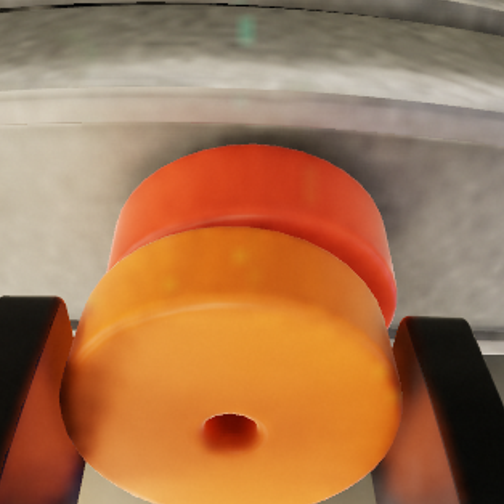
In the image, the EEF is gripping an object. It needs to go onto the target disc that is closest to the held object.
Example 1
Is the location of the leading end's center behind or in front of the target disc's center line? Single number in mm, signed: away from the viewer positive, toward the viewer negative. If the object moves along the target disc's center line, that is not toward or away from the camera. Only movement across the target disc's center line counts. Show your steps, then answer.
Leading end at (232, 352), target disc at (249, 323)
Gap along the axis ≈ 3.9 mm
Pushed straight on, it lands at (233, 324)
Its miss has a component of 1.4 px away from the viewer
Scale that way ≈ 5.03 px/mm
Offset = 1.4 / 5.03 = 0.3 mm
Answer: +0.3

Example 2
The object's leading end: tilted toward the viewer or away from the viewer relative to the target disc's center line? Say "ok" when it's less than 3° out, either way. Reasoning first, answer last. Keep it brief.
If it were straight, the object would be seen about 58° from end-on
It's seen about 45° from end-on
Its back end leans 58 - 45 = 13° toward the viewer, so its leading end points away from the viewer
Answer: away

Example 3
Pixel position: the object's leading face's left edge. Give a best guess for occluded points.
(82, 349)

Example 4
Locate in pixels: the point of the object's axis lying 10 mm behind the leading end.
(230, 423)

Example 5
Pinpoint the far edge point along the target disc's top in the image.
(247, 393)

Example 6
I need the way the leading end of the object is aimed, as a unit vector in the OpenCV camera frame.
[-0.01, -0.64, 0.77]
